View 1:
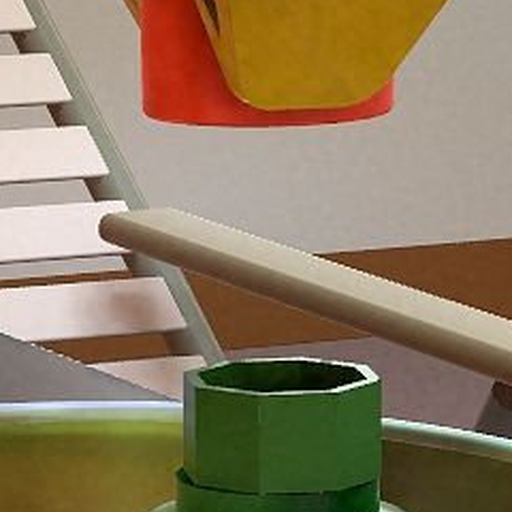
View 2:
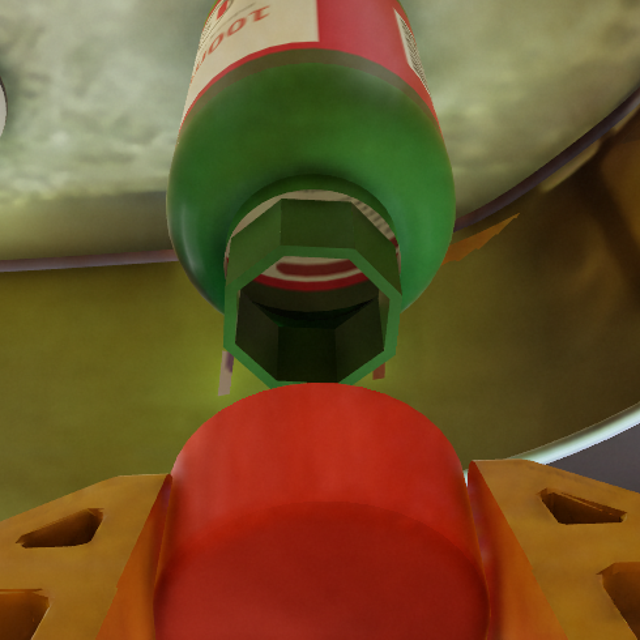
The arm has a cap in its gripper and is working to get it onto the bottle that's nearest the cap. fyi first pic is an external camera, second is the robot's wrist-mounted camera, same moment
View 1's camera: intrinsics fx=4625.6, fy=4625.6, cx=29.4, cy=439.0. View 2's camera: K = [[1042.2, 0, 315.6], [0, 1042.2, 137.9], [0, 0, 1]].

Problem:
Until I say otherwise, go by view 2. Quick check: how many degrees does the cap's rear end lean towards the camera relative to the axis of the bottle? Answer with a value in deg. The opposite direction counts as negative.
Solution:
1

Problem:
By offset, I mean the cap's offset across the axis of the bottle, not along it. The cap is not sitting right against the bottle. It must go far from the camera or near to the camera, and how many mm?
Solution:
Far from the camera, by 2 mm.

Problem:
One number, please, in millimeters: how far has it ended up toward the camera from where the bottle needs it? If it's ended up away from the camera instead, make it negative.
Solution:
+2 mm
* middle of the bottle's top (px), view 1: (281, 375)
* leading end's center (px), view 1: (267, 111)
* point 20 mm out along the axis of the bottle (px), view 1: (281, 195)
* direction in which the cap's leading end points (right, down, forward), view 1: [0.02, 0.98, 0.19]
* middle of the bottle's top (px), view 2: (310, 322)
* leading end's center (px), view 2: (316, 498)
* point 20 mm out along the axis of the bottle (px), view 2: (313, 441)
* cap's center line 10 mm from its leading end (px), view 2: (319, 587)
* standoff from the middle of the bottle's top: 2.9 cm
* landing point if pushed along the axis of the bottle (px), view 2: (312, 311)
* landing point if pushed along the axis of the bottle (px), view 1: (268, 375)
